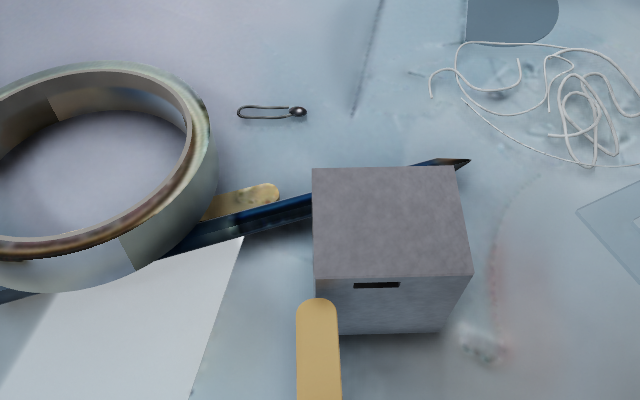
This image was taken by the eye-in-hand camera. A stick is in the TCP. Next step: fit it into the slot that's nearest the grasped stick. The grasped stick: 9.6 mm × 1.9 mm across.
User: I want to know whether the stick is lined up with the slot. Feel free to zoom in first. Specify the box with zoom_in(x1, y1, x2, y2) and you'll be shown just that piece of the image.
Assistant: zoom_in(150, 150, 400, 400)
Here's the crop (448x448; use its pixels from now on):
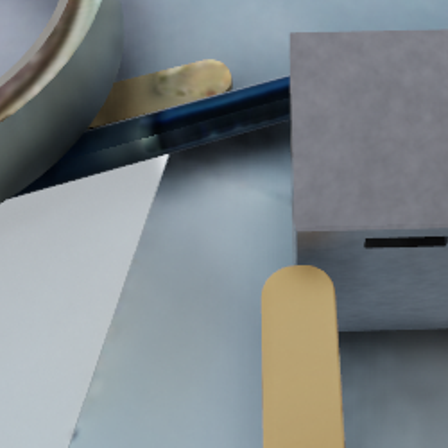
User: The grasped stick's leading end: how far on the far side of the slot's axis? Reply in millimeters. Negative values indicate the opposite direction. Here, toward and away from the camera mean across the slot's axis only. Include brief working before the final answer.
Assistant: Leading end at (297, 268), slot at (406, 242)
Gap along the axis ≈ 2.2 mm
Pushed straight in, it lands at (297, 252)
Its miss has a component of 4.7 px away from the camera
Scale that way ≈ 2.94 px/mm
Offset = 4.7 / 2.94 = 1.6 mm
=> 1.6
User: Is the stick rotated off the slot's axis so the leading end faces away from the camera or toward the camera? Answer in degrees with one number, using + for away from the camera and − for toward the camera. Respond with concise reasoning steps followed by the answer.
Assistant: If it were straight, the stick would be seen about 68° from end-on
It's seen about 62° from end-on
Its tail end leans 68 - 62 = 6° toward the camera, so its leading end points away from the camera
=> 6
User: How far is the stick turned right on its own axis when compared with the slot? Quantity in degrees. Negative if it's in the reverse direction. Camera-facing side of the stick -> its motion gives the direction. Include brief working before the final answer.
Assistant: Across its leading end, its midline runs from (269, 270) to (325, 265)
Matched to the slot, that would run from (268, 269) to (326, 267)
So it's rolled about 7° left
=> -7
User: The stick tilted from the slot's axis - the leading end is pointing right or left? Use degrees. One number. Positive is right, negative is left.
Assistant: -1
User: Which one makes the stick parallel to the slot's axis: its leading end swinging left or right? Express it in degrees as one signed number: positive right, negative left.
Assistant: 1
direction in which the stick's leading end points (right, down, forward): [-0.04, -0.79, 0.62]
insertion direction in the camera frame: [-0.03, -0.85, 0.53]
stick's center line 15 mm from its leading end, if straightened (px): (300, 381)
